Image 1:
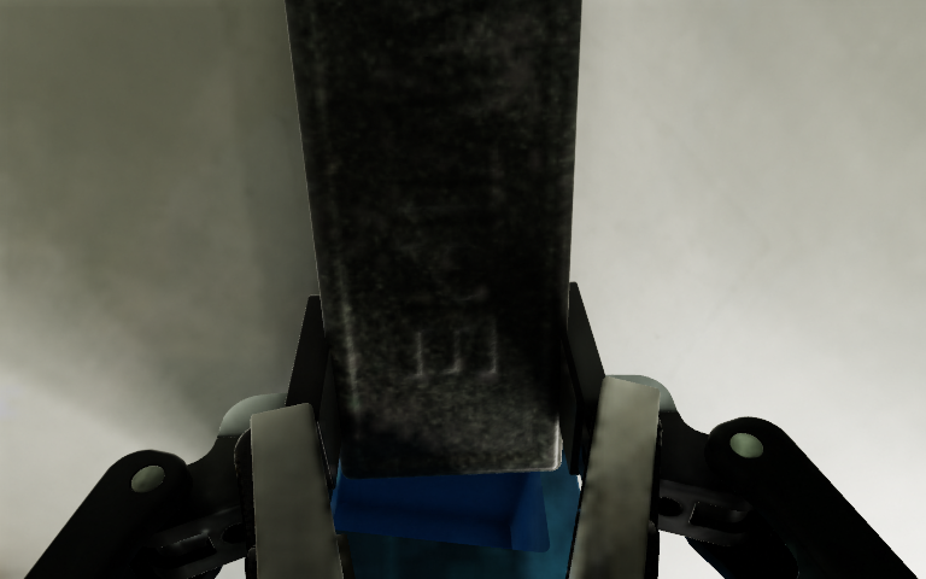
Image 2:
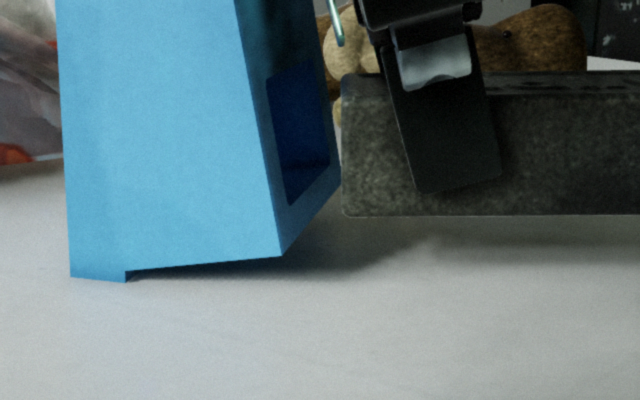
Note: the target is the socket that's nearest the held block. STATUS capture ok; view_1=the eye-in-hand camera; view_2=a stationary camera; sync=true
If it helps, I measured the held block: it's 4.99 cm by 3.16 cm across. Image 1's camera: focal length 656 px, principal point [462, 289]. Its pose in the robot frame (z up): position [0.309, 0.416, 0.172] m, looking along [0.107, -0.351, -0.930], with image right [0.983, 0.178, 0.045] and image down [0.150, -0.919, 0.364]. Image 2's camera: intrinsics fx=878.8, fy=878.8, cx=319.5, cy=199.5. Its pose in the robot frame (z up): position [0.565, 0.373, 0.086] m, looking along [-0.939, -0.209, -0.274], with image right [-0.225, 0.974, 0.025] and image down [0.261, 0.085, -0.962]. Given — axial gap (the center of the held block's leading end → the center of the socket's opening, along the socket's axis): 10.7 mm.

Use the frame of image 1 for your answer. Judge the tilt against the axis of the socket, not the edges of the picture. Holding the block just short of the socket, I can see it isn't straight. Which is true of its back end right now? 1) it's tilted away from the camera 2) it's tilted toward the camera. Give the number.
1
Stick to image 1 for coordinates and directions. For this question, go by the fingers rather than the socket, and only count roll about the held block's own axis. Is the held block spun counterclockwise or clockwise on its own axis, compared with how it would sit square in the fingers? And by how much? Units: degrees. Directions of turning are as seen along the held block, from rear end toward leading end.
0 deg
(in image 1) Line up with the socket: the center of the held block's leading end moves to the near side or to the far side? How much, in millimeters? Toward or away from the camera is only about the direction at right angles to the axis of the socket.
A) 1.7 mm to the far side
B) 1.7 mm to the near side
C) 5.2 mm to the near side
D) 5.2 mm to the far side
C
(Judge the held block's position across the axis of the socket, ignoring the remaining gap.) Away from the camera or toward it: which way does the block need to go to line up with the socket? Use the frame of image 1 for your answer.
toward
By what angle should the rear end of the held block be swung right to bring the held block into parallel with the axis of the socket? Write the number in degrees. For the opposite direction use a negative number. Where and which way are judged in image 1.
13
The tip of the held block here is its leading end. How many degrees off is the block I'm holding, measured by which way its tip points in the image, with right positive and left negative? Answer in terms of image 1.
13°
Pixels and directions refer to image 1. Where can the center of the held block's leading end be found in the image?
[450, 437]
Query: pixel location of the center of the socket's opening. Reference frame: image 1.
[441, 483]
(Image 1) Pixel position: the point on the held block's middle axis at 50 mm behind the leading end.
[443, 246]
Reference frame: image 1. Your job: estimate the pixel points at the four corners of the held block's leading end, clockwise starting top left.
[357, 405], [541, 398], [561, 474], [342, 484]
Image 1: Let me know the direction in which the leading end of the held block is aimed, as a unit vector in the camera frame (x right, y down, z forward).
[0.02, 0.92, 0.40]
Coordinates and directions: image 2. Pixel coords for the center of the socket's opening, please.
[301, 126]
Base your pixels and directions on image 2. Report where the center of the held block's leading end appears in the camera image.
[340, 140]
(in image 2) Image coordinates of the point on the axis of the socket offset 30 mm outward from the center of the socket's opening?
[406, 112]
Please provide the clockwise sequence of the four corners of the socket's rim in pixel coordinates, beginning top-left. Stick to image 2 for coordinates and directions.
[264, 79], [312, 57], [330, 163], [288, 208]
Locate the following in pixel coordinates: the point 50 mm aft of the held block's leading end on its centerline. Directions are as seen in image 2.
[520, 138]
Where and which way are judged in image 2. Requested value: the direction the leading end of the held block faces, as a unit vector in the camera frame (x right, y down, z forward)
[-1.00, 0.01, 0.03]
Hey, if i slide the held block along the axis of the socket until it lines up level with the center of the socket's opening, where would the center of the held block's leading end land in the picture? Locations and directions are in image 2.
[304, 144]
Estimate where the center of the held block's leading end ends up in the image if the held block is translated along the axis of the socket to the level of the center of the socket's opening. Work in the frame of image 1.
[443, 467]
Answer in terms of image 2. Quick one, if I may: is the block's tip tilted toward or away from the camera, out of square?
Toward
